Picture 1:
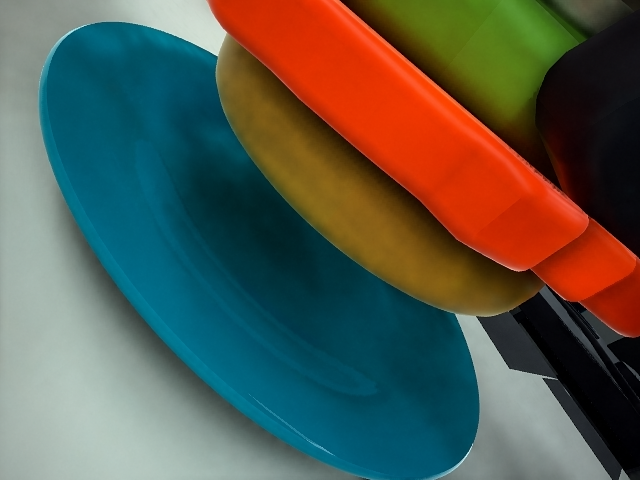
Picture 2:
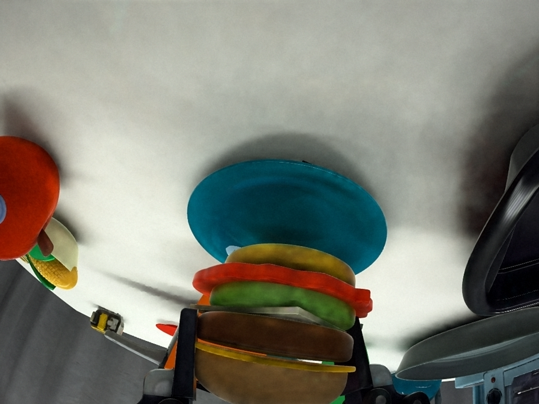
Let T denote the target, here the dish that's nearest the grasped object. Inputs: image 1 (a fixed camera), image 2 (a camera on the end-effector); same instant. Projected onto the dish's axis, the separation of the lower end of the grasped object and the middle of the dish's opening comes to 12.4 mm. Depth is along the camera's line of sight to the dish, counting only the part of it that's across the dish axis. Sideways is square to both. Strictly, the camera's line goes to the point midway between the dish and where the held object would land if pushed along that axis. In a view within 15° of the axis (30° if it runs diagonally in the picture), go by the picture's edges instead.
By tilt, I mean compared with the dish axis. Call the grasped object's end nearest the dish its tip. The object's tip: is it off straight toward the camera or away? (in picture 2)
Toward, by 9.1°.

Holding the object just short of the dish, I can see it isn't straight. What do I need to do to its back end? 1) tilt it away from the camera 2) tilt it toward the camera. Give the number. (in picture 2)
2

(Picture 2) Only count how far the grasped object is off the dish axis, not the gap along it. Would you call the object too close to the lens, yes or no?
No

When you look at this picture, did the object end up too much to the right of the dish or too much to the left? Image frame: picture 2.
right

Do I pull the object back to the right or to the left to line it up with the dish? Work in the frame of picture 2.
left
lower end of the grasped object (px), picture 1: (369, 177)
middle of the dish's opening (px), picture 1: (327, 208)
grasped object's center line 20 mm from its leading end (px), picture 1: (455, 82)
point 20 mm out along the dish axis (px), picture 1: (399, 142)
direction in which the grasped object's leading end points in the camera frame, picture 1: [-0.58, 0.63, 0.52]
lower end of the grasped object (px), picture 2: (290, 268)
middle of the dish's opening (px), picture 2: (283, 241)
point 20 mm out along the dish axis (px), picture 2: (276, 277)
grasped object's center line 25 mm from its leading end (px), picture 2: (281, 320)
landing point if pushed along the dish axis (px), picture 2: (293, 247)
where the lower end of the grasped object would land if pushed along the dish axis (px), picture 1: (323, 219)

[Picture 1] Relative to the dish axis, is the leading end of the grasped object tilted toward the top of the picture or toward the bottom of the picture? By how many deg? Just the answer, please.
down, 5.9°
